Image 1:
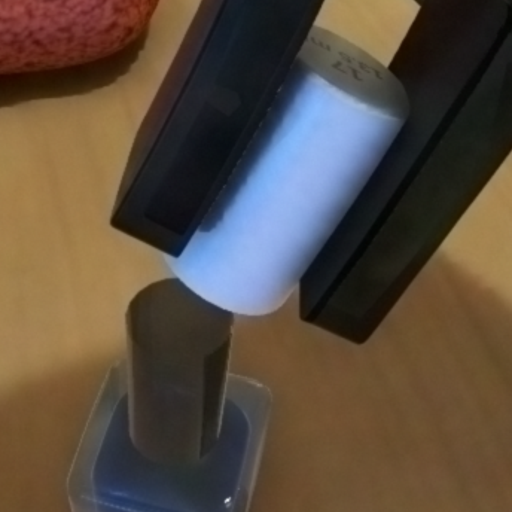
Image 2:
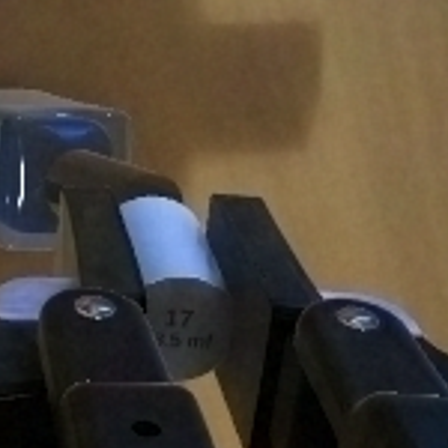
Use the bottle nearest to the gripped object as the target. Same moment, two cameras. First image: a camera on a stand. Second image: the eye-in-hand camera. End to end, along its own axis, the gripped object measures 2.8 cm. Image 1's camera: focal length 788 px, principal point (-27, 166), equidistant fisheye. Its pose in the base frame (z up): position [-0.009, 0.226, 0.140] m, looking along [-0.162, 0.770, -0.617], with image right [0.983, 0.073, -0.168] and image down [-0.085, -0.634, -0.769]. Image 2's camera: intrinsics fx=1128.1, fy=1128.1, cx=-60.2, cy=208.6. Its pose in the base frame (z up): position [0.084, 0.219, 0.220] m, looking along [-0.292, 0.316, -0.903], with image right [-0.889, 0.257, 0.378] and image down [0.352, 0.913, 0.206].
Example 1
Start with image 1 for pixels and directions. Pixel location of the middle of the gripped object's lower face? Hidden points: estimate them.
(224, 259)
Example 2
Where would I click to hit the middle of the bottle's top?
(179, 317)
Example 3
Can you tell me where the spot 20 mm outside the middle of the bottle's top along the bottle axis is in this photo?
(181, 191)
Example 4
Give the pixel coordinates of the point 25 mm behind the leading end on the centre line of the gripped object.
(333, 82)
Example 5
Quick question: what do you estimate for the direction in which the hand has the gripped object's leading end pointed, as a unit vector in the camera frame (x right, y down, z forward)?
[-0.28, 0.76, 0.58]
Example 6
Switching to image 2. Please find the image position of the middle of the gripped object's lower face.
(148, 246)
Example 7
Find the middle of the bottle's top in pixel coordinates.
(150, 212)
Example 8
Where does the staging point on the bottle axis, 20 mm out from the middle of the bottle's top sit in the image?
(224, 240)
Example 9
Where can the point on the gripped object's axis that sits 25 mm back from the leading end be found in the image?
(174, 322)
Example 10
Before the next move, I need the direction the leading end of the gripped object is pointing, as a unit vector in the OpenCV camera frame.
[0.03, -0.39, 0.92]
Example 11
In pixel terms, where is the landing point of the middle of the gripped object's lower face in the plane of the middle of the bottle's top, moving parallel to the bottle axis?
(125, 236)
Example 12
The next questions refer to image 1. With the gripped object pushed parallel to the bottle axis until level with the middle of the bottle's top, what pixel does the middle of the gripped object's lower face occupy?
(221, 299)
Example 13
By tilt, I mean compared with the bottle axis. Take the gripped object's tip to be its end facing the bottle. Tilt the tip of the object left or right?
Right
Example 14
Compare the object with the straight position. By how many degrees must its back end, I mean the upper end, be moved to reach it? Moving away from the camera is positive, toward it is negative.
-8°
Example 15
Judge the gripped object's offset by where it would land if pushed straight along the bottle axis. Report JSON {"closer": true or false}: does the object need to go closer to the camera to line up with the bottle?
{"closer": true}
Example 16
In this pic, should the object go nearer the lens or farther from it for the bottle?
Nearer
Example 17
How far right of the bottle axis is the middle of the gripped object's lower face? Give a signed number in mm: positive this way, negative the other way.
4.9
